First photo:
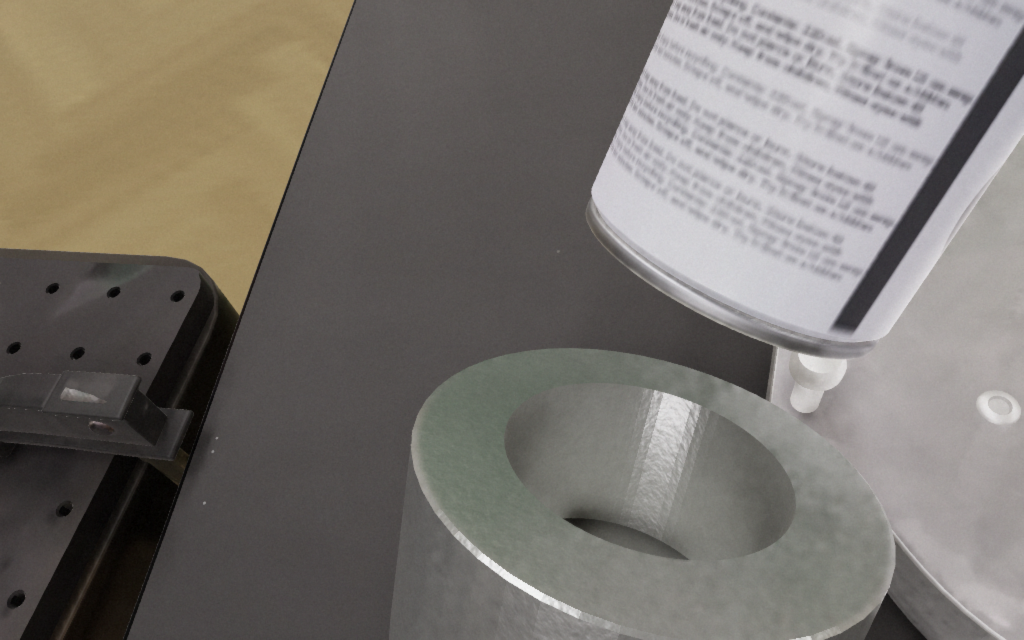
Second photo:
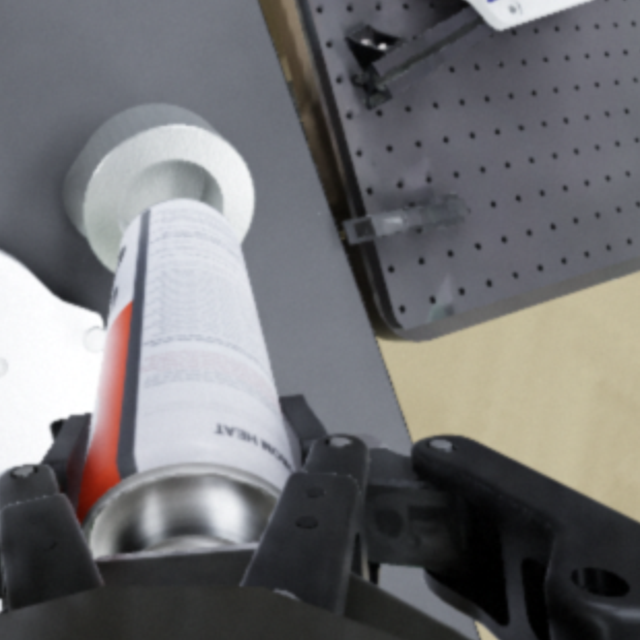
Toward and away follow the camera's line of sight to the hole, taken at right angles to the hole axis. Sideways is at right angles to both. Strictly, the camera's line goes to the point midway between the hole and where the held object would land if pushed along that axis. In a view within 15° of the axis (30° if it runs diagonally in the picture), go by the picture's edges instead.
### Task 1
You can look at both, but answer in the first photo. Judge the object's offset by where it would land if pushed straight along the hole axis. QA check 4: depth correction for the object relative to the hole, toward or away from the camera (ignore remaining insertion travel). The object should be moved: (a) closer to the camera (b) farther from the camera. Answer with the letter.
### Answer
a

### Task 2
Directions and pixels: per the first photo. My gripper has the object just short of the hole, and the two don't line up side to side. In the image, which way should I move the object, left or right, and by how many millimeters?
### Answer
Left, 4.2 mm

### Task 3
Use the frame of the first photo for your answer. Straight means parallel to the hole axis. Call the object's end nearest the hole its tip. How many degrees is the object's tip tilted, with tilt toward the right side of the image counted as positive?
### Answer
-12°
